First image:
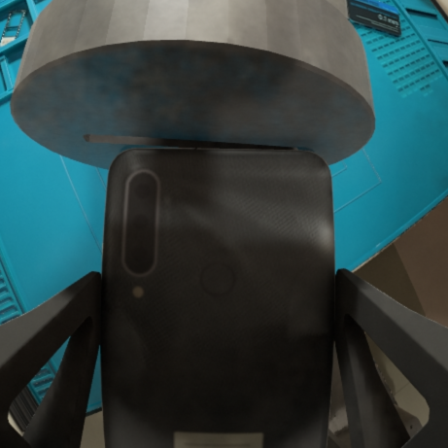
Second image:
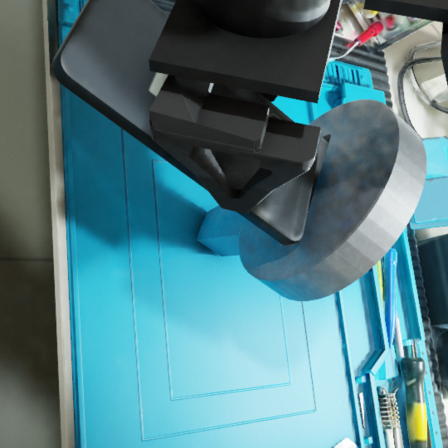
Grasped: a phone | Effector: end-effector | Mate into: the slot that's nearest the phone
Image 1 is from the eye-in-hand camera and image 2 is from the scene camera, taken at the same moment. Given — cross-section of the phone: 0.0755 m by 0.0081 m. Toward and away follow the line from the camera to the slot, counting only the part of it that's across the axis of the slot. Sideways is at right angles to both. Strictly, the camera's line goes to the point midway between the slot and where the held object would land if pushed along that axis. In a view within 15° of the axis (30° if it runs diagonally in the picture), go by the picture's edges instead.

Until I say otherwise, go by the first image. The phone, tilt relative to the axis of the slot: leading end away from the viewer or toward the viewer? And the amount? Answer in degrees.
1 deg away
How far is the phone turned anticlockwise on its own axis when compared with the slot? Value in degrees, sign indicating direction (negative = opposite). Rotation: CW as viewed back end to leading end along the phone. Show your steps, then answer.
Across its leading end, its midline runs from (124, 149) to (315, 152)
Matched to the slot, that would run from (122, 145) to (312, 155)
So it's rolled about 7° anticlockwise
So: 7
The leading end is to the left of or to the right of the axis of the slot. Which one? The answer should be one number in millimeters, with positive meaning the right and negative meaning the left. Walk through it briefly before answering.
Leading end at (220, 150), slot at (191, 144)
Gap along the axis ≈ 2.6 mm
Pushed straight in, it lands at (220, 142)
Its miss has a component of 29.3 px to the right
Scale that way ≈ 2.92 px/mm
Offset = 29.3 / 2.92 = 10.0 mm
So: 10.0
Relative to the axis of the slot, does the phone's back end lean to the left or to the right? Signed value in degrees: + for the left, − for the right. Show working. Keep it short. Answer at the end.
Leading end at (220, 150)
50 mm back along its center line: (217, 302)
If it were straight, that would be at (215, 301)
The difference has a component of 2.1 px to the right
At about 3.16 px/mm, that's 2.1 / 3.16 = 0.7 mm
Its back end leans asin(0.7 / 50) = 1° that way, so its leading end points to the left
So: -1
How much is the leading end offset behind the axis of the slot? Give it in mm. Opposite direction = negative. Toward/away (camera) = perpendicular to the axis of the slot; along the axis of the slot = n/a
-2.8
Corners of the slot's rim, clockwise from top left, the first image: (80, 133), (300, 147), (292, 154), (86, 142)
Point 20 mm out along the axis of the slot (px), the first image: (188, 201)
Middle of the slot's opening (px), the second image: (311, 185)
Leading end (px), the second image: (307, 195)
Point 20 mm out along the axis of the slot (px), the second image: (286, 166)
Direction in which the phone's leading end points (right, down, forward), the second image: [0.73, 0.55, 0.41]
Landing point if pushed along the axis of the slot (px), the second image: (311, 198)
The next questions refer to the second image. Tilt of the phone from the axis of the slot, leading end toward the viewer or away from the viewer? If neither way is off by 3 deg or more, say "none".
none
